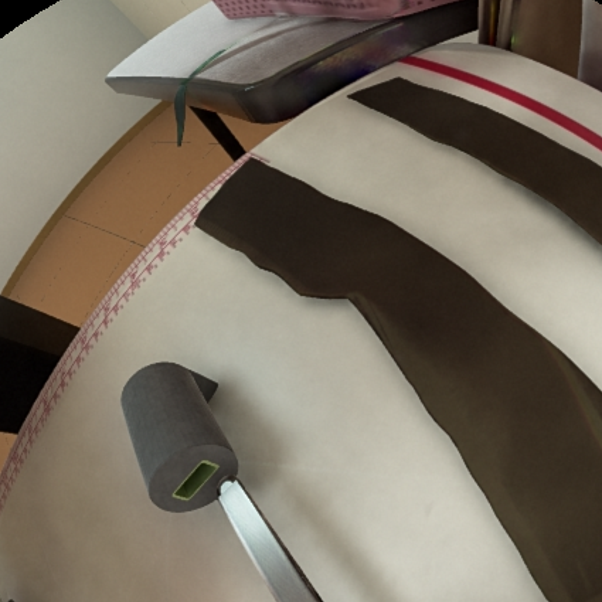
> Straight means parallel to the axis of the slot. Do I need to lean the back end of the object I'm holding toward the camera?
Yes.
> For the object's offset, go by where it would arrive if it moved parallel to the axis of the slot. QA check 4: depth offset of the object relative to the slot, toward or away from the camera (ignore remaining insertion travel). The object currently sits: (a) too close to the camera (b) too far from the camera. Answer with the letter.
b
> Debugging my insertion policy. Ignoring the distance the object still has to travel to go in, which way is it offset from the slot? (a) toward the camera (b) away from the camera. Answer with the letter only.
b
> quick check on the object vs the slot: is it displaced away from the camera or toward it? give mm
away from the camera, 3.3 mm
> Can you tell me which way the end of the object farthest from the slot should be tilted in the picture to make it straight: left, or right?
Left
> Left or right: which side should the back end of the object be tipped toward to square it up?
Left
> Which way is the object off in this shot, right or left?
It's off to the right.
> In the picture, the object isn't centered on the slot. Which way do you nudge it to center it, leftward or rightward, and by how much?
Leftward, 7.9 mm
